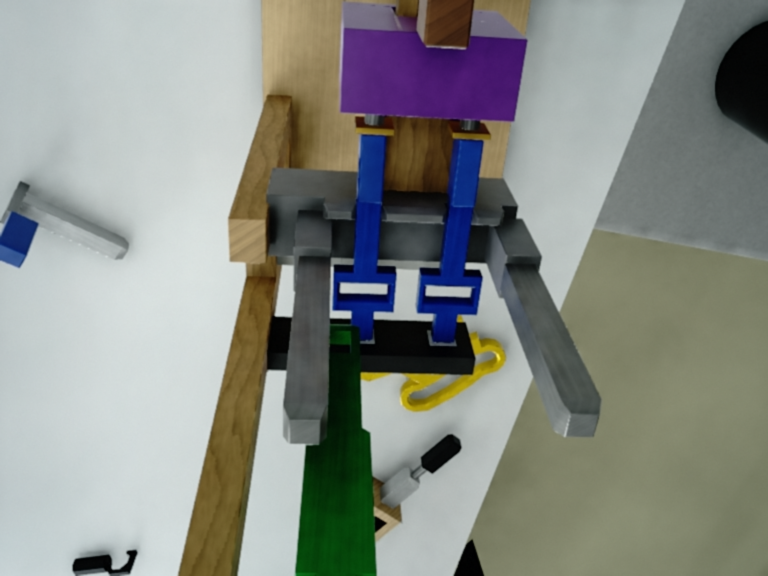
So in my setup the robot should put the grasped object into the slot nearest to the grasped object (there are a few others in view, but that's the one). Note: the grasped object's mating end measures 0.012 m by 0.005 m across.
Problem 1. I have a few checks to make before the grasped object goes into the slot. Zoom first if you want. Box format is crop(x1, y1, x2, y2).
crop(280, 260, 450, 430)
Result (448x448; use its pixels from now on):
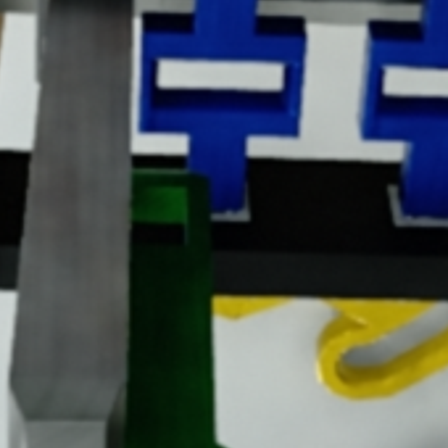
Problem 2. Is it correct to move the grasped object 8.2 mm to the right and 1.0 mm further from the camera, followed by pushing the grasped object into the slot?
No. Swing the grasped object's rear end 4 deg further from the camera, pivoting on its leading end. Then make that move, and push it straight in.
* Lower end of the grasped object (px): (159, 175)
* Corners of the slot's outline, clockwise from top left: (155, 61), (290, 65), (286, 111), (153, 107)
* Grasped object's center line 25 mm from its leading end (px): (157, 287)
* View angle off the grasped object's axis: 29 deg
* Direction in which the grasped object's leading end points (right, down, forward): [-0.04, -0.44, 0.90]
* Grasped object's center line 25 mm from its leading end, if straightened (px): (159, 300)
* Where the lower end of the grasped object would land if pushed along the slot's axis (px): (159, 82)
